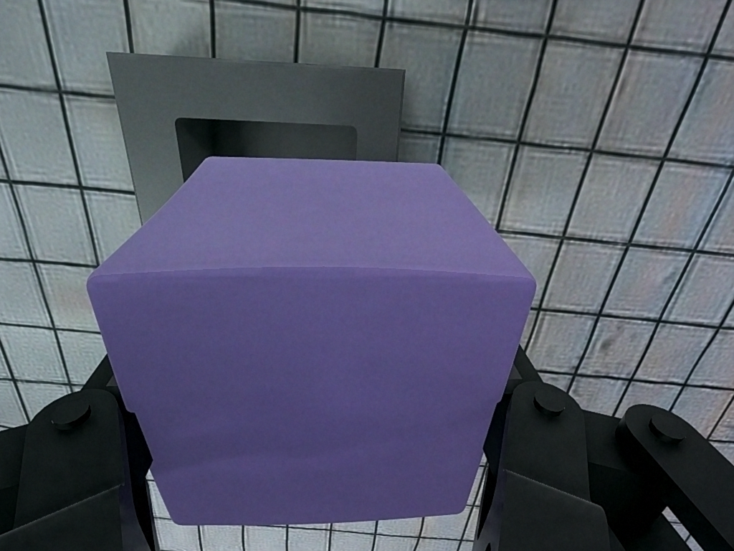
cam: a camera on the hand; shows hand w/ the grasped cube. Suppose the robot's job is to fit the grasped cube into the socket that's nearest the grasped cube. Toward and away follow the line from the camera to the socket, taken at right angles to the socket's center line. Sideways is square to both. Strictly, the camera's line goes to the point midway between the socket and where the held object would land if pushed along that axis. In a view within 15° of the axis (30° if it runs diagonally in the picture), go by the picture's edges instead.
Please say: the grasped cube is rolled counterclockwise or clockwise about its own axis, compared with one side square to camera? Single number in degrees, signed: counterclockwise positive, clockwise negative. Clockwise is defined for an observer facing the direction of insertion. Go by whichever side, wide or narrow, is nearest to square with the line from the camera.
+0.8
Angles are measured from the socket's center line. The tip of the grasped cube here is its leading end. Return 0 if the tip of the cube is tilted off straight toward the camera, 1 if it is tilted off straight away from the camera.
0
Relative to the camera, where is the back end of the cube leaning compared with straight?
Away from the camera
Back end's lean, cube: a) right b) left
a
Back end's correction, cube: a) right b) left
b
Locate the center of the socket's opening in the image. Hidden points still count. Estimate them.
(270, 208)
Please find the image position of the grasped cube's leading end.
(326, 259)
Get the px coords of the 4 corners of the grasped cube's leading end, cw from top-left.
(203, 153), (442, 162), (415, 336), (233, 338)
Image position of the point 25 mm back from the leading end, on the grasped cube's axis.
(325, 302)
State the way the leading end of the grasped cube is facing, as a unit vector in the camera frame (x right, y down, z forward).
[-0.08, -0.53, 0.85]
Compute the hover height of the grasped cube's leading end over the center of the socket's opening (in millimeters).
40.2
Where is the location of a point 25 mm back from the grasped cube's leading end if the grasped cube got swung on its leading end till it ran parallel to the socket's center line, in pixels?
(317, 295)
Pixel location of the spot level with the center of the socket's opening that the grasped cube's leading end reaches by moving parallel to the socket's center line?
(335, 223)
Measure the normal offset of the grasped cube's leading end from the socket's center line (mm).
28.4
